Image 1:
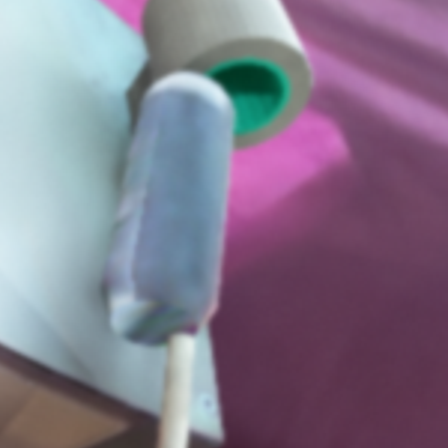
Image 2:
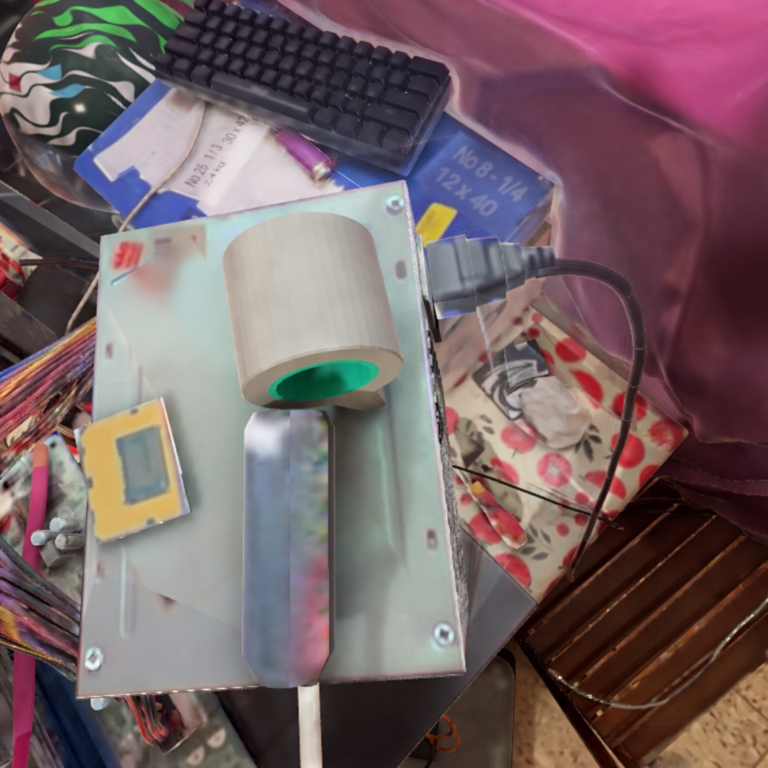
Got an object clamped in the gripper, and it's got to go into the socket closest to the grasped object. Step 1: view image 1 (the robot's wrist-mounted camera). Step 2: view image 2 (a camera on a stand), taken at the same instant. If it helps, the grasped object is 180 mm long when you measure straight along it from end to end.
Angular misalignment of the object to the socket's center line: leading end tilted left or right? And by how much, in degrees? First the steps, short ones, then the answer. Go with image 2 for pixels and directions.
Leading end at [290, 408]
50 mm back along its center line: [292, 616]
If it were straight, that would be at [327, 620]
The difference has a component of 36.4 px left
At about 4.42 px/mm, that's 36.4 / 4.42 = 8.2 mm
Its rear end leans asin(8.2 / 50) = 9° that way, so its leading end points right
=> 9° right

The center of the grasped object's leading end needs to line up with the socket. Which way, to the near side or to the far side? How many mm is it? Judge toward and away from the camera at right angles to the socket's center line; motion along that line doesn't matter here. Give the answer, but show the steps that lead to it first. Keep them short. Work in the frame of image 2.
Image 2: leading end at [290, 408], socket at [324, 382]
Image 1: leading end at [189, 99], socket at [239, 98]
Let g be the gap along the axis, d the offset away from image 2's camera, and s the offset to the right in image 2
s ≈ -9.2 mm
In image 2 it looks 4.7 mm out along the axis: 0.95 g + 0.33 d + 0.01 s = 4.7
In image 1 it looks -11.2 mm across the axis (right is positive): -0.99 d + 0.16 s = -11.2
Solving: g = 1.6 mm, d = 9.8 mm
=> 9.8 mm to the near side

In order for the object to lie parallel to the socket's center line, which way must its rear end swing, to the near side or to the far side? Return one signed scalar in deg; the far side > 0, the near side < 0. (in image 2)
-13

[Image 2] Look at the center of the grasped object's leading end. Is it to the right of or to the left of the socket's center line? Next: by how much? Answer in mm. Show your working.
Leading end at [290, 408], socket at [324, 382]
Gap along the axis ≈ 1.8 mm
Pushed straight in, it lands at [289, 401]
Its miss has a component of 38.2 px left
Scale that way ≈ 4.16 px/mm
Offset = 38.2 / 4.16 = 9.2 mm
=> 9.2 mm left
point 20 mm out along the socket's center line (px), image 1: [260, 158]
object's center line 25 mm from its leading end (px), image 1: [180, 175]
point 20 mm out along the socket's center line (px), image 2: [340, 464]
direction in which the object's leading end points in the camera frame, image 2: [-0.03, -0.99, 0.11]
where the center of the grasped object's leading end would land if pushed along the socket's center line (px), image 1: [187, 94]
